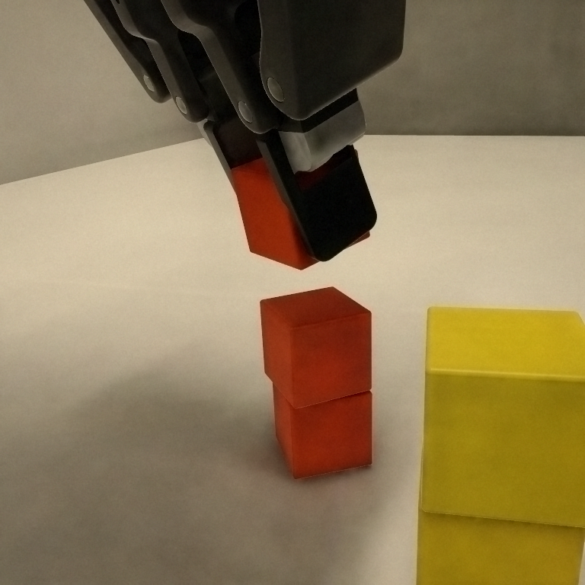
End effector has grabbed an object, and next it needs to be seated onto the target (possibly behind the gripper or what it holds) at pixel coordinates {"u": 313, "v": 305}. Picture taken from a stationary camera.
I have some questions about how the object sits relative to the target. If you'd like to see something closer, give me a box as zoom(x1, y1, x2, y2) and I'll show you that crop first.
zoom(190, 140, 440, 390)
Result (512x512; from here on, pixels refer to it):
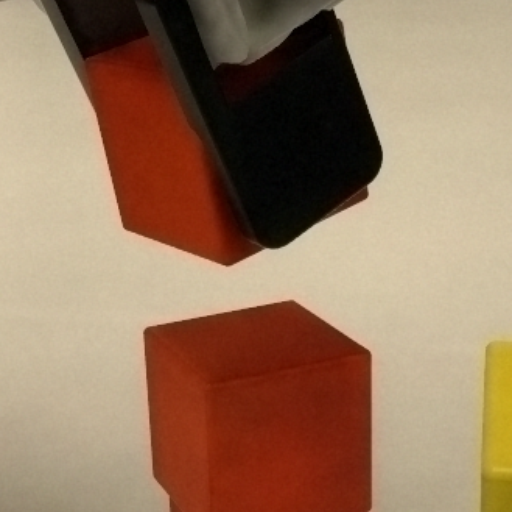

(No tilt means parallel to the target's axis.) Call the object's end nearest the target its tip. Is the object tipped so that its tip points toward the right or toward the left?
Its tip points toward the right.

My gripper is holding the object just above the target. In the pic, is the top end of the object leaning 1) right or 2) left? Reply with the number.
2

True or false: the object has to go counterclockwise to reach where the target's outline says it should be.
False.

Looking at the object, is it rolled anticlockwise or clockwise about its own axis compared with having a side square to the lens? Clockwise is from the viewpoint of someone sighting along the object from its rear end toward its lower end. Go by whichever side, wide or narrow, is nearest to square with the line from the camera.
Anticlockwise

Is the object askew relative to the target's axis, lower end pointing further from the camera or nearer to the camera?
Further

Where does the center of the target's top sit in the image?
[253, 337]

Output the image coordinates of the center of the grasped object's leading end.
[244, 215]

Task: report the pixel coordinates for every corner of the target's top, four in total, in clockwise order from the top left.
[140, 325], [294, 297], [375, 350], [205, 386]

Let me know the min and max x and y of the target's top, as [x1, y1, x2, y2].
[140, 297, 375, 386]

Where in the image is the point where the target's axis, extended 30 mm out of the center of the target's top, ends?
[246, 133]

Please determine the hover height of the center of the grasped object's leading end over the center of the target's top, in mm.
18.2

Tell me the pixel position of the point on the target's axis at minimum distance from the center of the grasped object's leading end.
[249, 216]

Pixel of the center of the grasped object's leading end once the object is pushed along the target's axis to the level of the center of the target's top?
[248, 336]
